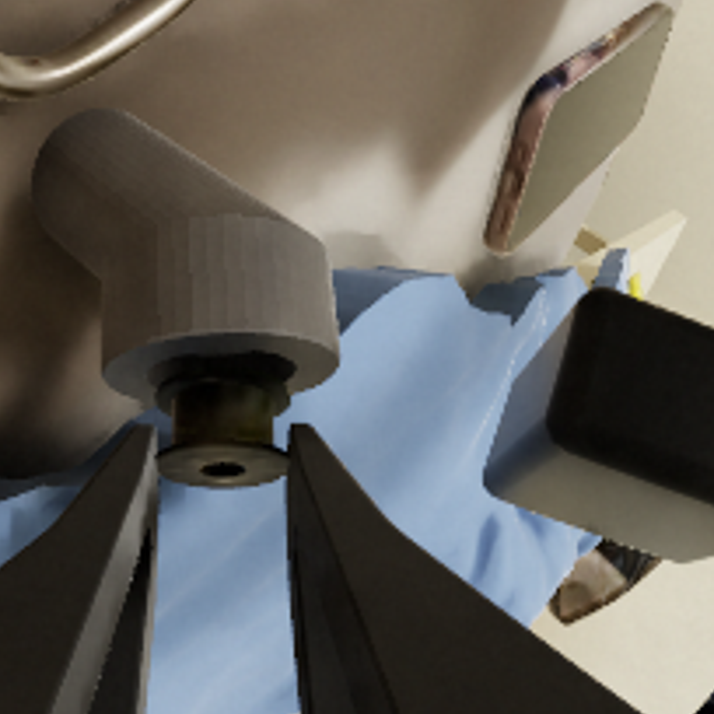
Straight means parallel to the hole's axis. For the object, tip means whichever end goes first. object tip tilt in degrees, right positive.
3
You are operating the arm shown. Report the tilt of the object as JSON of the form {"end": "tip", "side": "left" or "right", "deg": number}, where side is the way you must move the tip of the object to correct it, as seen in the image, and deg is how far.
{"end": "tip", "side": "left", "deg": 3}
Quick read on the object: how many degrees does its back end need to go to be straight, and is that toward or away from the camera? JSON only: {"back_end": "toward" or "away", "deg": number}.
{"back_end": "away", "deg": 7}
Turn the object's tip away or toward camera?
toward
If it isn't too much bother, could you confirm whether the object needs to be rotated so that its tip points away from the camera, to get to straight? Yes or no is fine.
No
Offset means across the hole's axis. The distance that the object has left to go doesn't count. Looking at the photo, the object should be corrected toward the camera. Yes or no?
Yes
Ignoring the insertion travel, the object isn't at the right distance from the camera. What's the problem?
It's too far from the camera.
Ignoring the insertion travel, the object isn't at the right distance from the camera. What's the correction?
Bring it closer to the camera.
